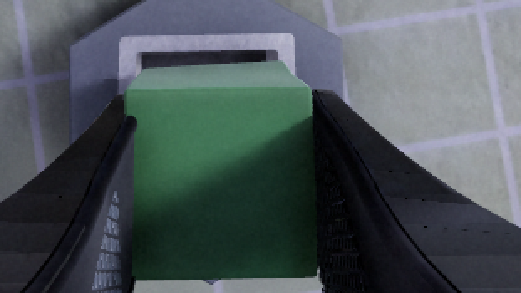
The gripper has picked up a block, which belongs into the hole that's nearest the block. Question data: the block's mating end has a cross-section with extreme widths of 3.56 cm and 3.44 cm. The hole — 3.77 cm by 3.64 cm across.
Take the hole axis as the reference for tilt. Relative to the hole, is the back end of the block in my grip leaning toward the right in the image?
No

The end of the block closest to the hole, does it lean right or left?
It leans right.

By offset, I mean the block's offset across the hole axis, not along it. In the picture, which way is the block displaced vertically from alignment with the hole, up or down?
Down

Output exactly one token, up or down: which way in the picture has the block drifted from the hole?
down

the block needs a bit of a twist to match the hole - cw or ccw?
cw

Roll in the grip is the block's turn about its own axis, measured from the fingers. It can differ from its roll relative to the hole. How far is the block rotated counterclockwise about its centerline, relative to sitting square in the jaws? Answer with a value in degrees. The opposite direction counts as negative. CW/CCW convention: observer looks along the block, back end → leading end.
2

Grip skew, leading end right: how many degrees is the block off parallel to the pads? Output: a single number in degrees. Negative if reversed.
-1
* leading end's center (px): (216, 134)
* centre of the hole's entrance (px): (208, 122)
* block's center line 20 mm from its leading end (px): (218, 158)
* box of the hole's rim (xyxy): [132, 48, 283, 197]
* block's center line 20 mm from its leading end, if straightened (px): (222, 159)
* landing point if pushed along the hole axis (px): (214, 127)
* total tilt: 2°
